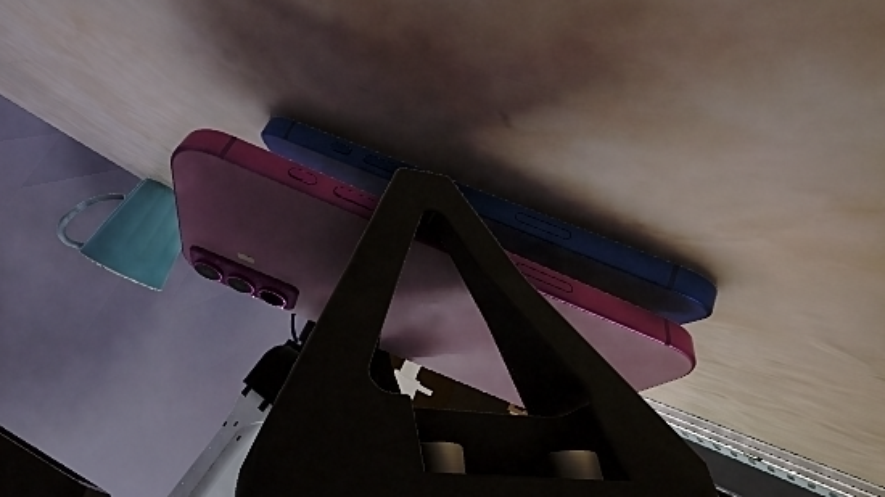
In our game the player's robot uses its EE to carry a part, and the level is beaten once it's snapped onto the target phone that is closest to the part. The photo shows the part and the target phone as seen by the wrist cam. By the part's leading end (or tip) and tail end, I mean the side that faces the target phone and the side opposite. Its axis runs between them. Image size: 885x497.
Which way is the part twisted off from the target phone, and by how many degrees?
Clockwise, 16°
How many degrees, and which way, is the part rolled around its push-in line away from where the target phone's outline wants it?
16° clockwise.
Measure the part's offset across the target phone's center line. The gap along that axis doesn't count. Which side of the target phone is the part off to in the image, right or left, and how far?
Left, 6.1 mm
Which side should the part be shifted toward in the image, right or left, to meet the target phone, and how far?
Right, 6.1 mm
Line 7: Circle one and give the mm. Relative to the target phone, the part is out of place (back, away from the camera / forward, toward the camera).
Forward, toward the camera, 18.1 mm
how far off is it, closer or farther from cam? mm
closer, 18.1 mm
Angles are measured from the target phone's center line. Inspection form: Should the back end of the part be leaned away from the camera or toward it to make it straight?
The back end should be leaned 22° away from the camera.
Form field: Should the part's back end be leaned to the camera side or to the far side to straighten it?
The back end should be leaned 22° to the far side.
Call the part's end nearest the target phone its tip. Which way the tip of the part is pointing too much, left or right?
It points too much to the left.
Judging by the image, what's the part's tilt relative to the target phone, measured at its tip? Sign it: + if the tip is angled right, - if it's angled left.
-8°
